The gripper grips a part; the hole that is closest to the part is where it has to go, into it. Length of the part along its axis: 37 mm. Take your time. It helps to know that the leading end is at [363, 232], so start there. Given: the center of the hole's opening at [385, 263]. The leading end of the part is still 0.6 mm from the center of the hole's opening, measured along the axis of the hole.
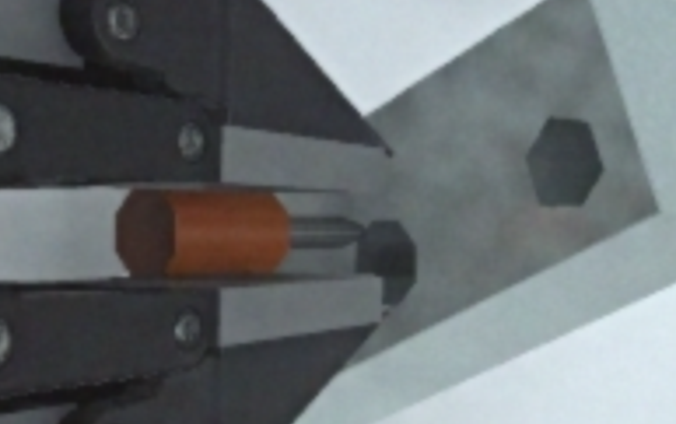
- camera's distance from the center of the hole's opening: 19.6 cm
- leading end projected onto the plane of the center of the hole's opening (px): [366, 232]
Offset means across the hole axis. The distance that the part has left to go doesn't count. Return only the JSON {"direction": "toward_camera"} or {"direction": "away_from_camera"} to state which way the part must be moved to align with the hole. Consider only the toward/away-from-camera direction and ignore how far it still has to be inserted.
{"direction": "toward_camera"}
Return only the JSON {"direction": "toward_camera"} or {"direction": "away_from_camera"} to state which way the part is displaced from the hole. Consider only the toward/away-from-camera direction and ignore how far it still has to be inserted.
{"direction": "away_from_camera"}
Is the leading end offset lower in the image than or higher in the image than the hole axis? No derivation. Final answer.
higher
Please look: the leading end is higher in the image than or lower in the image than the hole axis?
higher
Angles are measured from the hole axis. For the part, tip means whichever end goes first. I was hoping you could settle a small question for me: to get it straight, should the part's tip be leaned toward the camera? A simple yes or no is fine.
Yes
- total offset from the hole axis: 6 mm
